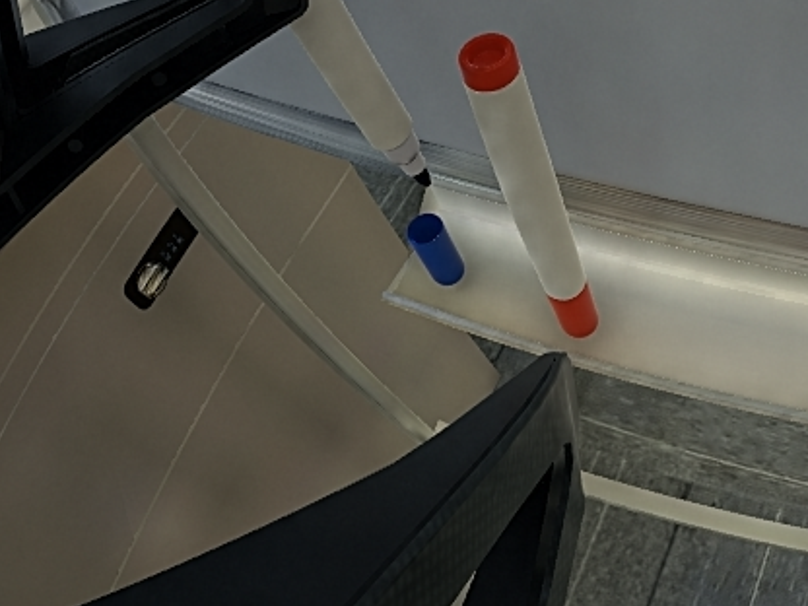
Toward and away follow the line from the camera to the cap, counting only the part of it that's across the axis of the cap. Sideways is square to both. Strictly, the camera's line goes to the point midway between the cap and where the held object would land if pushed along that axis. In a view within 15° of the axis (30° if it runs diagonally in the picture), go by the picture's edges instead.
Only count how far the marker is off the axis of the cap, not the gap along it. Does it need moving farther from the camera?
Yes.
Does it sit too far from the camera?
No.
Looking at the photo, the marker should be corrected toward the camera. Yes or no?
No
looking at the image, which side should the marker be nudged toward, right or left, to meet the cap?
left
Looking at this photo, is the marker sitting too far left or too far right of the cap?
It's sitting too far right.
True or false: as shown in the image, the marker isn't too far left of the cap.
True
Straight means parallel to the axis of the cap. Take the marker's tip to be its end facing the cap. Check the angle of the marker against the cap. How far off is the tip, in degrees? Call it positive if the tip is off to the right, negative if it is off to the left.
+5°
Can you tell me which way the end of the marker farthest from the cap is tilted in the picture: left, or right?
Left
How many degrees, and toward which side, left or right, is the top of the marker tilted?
5 degrees, left
